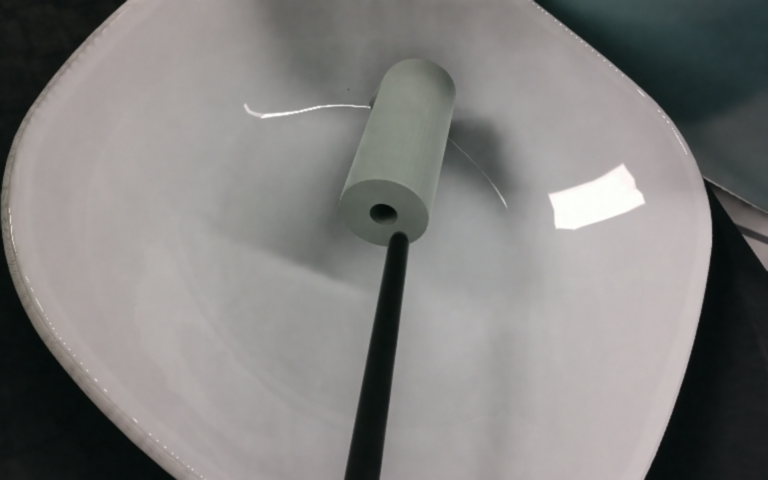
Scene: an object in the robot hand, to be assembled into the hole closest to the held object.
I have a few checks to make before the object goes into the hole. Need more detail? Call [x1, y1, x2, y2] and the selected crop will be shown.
[280, 160, 480, 360]
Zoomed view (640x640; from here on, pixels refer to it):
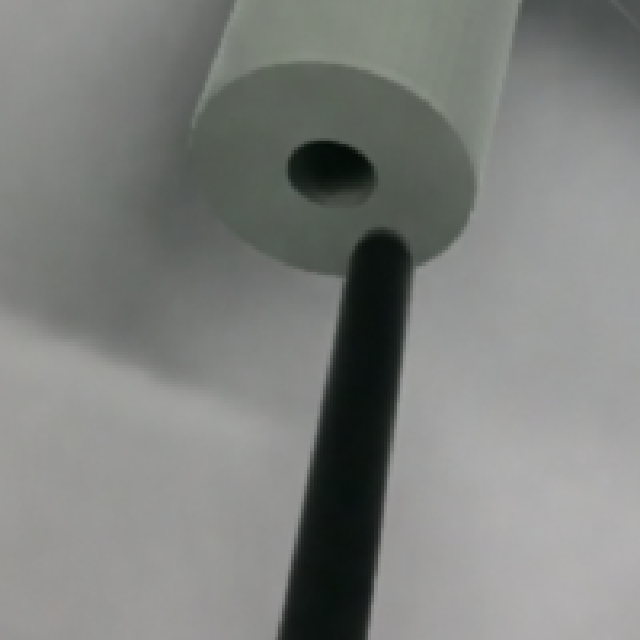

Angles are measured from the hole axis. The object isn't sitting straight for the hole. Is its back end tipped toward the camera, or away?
Toward

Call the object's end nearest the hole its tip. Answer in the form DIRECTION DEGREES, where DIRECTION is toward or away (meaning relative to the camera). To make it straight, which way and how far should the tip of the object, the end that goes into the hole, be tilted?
toward 2

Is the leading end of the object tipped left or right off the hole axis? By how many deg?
Left, 4°

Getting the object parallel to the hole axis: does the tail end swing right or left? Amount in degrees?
Left, 4°

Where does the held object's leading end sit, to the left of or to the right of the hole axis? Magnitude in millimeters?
Right, 4 mm

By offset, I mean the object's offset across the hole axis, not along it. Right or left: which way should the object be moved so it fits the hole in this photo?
left

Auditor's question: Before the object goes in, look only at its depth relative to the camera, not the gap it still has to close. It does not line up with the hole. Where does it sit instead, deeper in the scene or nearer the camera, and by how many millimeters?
Deeper in the scene, 1 mm

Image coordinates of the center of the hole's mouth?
(331, 174)

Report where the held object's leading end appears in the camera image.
(385, 242)

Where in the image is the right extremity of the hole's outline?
(376, 186)

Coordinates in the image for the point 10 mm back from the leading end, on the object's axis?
(364, 372)

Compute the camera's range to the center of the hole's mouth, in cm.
12.1 cm

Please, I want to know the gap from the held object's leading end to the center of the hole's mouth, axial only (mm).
3 mm

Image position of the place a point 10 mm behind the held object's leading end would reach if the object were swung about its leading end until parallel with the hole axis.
(351, 373)

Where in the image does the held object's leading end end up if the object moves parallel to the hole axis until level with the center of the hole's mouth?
(393, 208)

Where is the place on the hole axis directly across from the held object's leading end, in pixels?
(321, 208)
